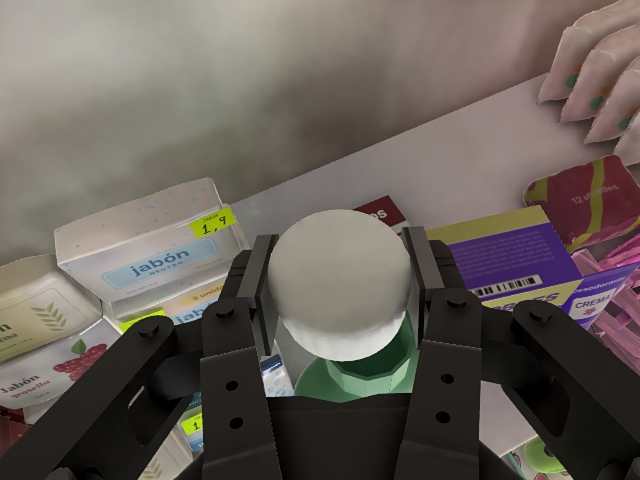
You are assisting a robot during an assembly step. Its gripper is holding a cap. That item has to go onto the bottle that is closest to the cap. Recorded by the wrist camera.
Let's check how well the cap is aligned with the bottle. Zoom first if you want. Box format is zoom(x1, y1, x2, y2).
zoom(220, 210, 490, 480)
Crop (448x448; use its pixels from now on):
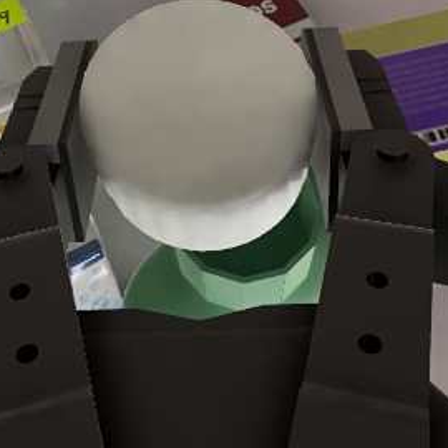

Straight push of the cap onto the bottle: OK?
No. Swing the cap's tail end 7 degrees away from the camera, pivoting on its leading end. Shift the cap 8 mm right and 3 mm toward the camera. Then guide it straight on.

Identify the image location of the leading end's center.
(204, 153)

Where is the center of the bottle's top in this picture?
(244, 204)

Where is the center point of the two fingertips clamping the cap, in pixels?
(200, 85)

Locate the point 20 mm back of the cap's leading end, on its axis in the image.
(200, 122)

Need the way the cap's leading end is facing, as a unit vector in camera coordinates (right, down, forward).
[0.08, 0.41, 0.91]

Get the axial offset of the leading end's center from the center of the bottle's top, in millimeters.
24 mm

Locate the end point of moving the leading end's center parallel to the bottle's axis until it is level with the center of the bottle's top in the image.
(208, 193)

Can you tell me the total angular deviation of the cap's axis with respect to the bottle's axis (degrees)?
7 degrees
